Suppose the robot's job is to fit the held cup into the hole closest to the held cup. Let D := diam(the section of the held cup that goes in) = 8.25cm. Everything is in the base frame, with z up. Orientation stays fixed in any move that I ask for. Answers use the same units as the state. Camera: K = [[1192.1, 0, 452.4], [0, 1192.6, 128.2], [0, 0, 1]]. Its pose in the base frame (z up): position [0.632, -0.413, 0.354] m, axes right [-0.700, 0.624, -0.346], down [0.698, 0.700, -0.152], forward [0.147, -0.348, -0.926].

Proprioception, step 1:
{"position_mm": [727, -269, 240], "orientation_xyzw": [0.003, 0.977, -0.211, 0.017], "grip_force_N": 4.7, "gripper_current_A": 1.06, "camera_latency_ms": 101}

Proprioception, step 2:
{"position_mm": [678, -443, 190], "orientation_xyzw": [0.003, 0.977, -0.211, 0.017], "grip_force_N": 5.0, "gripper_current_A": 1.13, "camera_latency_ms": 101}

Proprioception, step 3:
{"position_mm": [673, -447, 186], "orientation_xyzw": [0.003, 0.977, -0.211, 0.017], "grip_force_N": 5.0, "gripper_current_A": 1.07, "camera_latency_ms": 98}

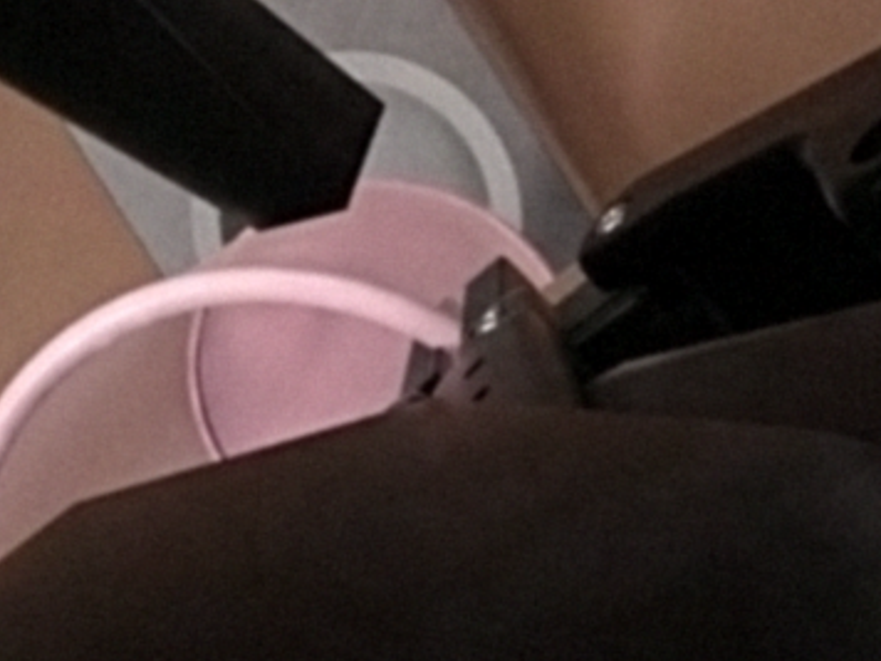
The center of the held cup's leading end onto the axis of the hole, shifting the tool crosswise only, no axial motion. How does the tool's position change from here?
[11, -30, 10]

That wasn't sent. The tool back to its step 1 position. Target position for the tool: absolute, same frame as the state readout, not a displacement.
[727, -269, 240]

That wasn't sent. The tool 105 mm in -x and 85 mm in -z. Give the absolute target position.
[568, -447, 101]
